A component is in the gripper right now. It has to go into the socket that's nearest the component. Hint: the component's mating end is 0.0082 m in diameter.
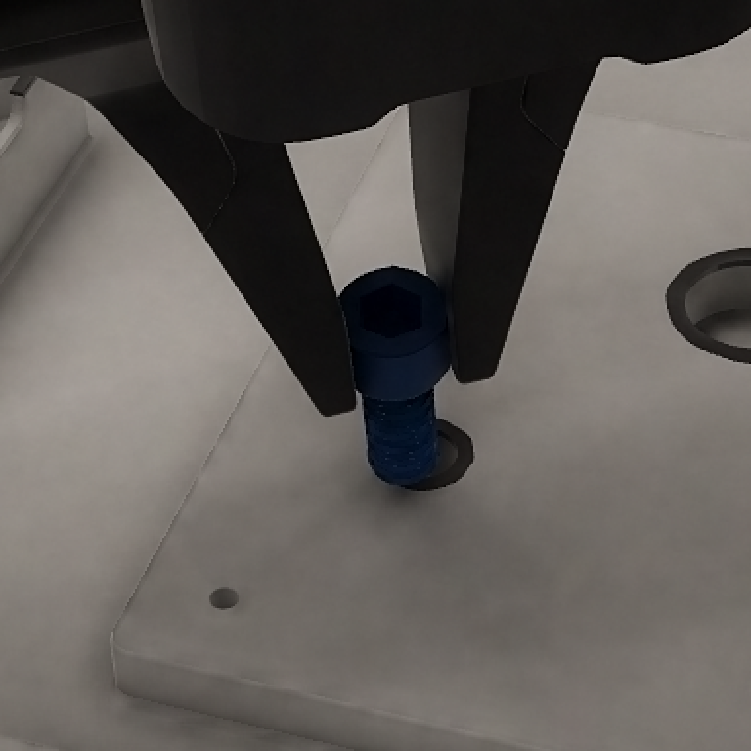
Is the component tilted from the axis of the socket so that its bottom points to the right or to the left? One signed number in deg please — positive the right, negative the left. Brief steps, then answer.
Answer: Bottom at [404, 459]
20 mm back along its center line: [395, 358]
If it were straight, that would be at [399, 330]
The difference has a component of 5.1 px to the left
At about 8.95 px/mm, that's 5.1 / 8.95 = 0.6 mm
Its top leans asin(0.6 / 20) = 2° that way, so its bottom points to the right
=> +2

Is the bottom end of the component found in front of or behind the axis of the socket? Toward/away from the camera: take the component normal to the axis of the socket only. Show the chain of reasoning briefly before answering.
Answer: Bottom at [404, 459], socket at [420, 452]
Gap along the axis ≈ 3.7 mm
Pushed straight in, it lands at [405, 482]
Its miss has a component of 29.3 px toward the viewer
Scale that way ≈ 5.88 px/mm
Offset = 29.3 / 5.88 = 5.0 mm
=> in front

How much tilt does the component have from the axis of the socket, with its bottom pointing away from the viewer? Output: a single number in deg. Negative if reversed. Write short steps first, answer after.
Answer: Bottom at [404, 459]
20 mm back along its center line: [395, 358]
If it were straight, that would be at [399, 330]
The difference has a component of 24.3 px toward the viewer
At about 5.94 px/mm, that's 24.3 / 5.94 = 4.1 mm
Its top leans asin(4.1 / 20) = 12° that way, so its bottom points away from the viewer
=> +12
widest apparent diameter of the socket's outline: 74 px
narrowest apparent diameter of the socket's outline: 51 px
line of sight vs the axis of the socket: 46 deg
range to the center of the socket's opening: 33.4 cm
